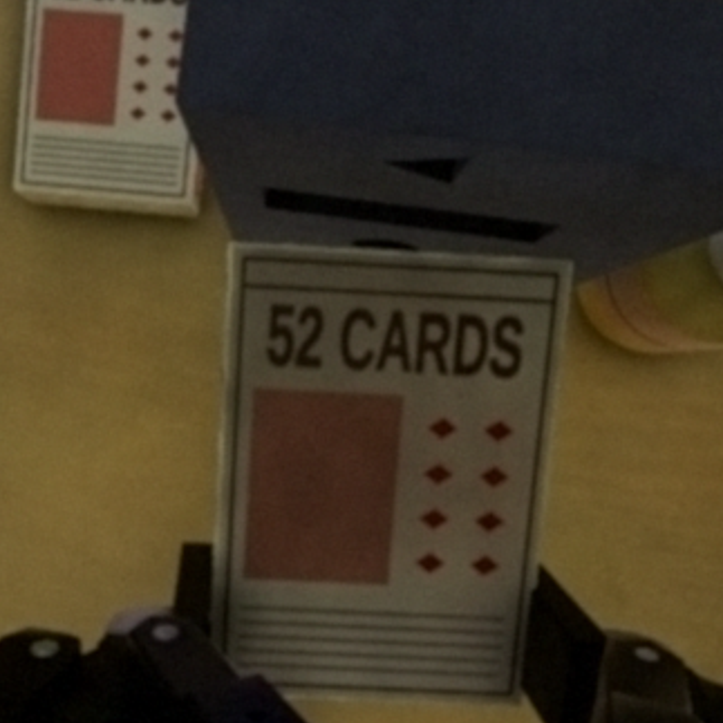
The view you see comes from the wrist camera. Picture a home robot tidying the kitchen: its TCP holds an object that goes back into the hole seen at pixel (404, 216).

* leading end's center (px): [391, 256]
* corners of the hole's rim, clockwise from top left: [261, 186], [563, 225], [534, 243], [265, 208]
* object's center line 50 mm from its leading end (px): [372, 501]
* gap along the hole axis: 15 mm
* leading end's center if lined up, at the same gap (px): [393, 279]
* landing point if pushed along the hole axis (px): [404, 181]
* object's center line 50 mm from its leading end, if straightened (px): [352, 501]

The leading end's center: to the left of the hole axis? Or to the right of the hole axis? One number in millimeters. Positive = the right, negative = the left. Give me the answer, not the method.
-1

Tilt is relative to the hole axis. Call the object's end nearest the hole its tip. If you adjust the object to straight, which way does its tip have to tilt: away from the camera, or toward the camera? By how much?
Away from the camera, 4 degrees

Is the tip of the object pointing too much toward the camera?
Yes

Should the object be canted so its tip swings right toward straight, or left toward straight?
Right

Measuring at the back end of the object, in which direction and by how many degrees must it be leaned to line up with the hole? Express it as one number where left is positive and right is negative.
+5°

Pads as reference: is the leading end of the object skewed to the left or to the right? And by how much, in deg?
0 degrees

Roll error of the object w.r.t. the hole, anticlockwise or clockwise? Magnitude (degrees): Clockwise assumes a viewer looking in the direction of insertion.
clockwise, 5 degrees

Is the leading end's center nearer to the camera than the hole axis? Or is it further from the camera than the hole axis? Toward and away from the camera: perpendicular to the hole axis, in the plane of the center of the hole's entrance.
nearer

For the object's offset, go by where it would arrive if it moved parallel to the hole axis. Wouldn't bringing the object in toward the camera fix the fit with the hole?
No
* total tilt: 6 degrees
